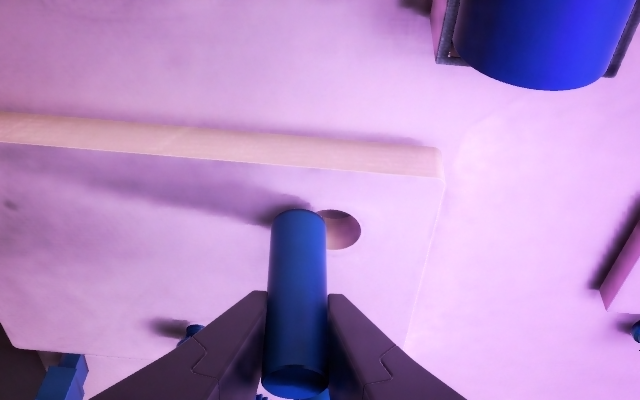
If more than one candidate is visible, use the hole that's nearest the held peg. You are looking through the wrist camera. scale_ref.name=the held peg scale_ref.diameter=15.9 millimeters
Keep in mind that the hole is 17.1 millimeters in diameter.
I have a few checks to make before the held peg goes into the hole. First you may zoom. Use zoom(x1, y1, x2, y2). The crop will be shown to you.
zoom(180, 90, 490, 400)
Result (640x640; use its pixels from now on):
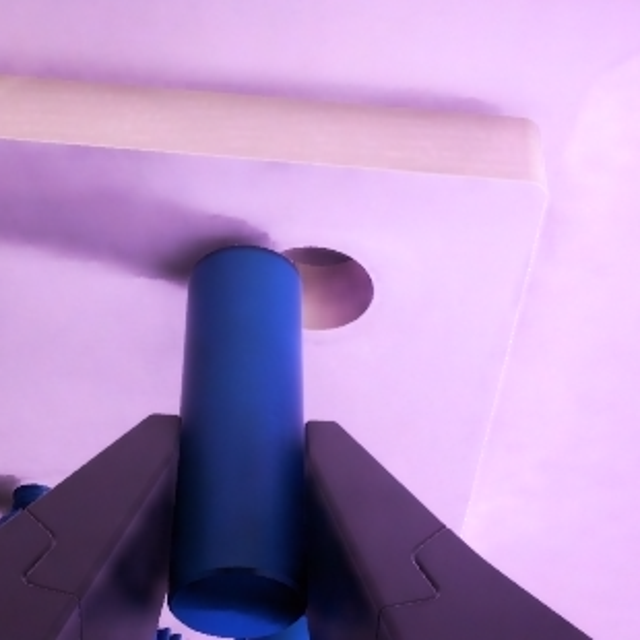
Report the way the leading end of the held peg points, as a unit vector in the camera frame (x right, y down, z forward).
[-0.01, -0.71, 0.71]
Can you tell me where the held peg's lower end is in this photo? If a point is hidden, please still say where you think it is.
[245, 281]
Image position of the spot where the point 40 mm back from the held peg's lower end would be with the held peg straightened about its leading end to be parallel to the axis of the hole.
[212, 526]
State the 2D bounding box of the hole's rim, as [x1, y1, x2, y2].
[253, 247, 372, 330]
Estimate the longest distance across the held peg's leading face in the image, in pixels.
113 px
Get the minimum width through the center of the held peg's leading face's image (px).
76 px
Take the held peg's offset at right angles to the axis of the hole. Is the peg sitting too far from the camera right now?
No
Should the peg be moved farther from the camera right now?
Yes
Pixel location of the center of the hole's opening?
[313, 290]
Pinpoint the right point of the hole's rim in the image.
[372, 296]
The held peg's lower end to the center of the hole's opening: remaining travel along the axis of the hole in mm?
3.6 mm
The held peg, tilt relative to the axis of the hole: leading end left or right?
left
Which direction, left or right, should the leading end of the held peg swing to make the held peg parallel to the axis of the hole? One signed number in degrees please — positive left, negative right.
-5
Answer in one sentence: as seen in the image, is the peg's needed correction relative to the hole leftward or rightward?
Its needed correction is rightward.
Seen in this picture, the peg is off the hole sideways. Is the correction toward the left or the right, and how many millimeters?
Toward the right, 9.8 mm
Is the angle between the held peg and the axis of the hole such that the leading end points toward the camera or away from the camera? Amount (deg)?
toward, 1°
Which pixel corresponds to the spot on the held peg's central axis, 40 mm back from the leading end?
[239, 532]
